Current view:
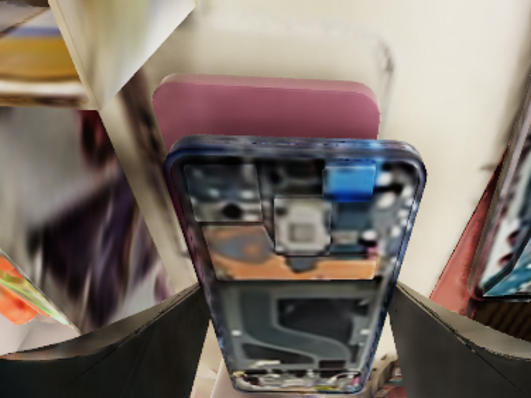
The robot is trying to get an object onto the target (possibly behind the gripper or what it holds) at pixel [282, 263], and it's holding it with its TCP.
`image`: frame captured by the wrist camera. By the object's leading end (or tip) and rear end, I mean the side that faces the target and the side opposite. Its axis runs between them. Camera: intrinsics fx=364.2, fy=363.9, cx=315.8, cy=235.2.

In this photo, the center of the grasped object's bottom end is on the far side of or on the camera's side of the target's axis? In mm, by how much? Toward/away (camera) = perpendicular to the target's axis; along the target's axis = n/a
7 mm to the far side
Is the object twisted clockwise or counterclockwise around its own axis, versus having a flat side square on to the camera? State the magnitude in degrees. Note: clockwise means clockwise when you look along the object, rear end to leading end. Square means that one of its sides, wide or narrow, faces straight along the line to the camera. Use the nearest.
1 deg counterclockwise
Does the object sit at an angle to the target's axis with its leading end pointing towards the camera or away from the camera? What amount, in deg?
3 deg away
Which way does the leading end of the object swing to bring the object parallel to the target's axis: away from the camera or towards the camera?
Towards
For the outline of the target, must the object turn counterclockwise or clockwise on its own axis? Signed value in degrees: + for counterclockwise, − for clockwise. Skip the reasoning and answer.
0
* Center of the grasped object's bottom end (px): [299, 302]
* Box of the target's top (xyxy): [154, 82, 377, 347]
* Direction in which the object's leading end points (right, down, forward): [-0.02, -0.70, 0.71]
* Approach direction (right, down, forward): [0.05, -0.73, 0.68]
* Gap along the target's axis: 15 mm
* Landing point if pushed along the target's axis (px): [301, 274]
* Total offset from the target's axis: 12 mm
